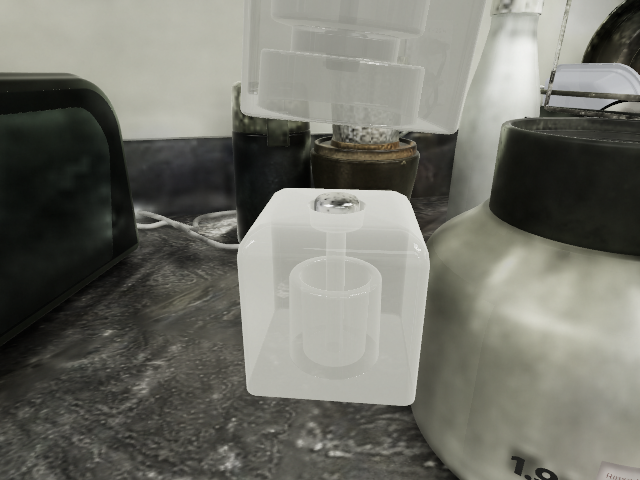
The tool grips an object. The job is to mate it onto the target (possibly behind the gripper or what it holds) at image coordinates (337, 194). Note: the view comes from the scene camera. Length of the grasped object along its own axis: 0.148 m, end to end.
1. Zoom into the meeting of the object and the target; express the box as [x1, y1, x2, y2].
[130, 0, 500, 370]
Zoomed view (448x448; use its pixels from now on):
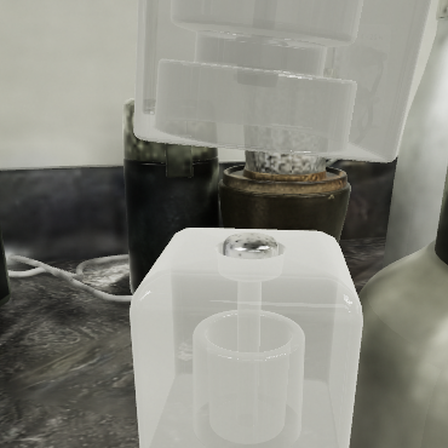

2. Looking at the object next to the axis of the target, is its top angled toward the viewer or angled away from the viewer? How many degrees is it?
toward, 1°

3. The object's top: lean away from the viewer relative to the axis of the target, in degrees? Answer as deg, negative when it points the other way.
-1

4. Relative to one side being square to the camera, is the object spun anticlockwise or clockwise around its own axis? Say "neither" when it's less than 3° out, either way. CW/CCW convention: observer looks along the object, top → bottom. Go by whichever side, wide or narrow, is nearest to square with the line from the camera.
anticlockwise
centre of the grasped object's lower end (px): (250, 135)
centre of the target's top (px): (250, 235)
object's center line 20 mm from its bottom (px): (262, 30)
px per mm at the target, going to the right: 4.4
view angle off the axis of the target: 74°
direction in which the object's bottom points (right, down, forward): [-0.11, 0.91, 0.40]
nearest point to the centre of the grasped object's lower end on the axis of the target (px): (252, 135)
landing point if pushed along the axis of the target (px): (248, 236)
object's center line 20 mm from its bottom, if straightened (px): (252, 30)
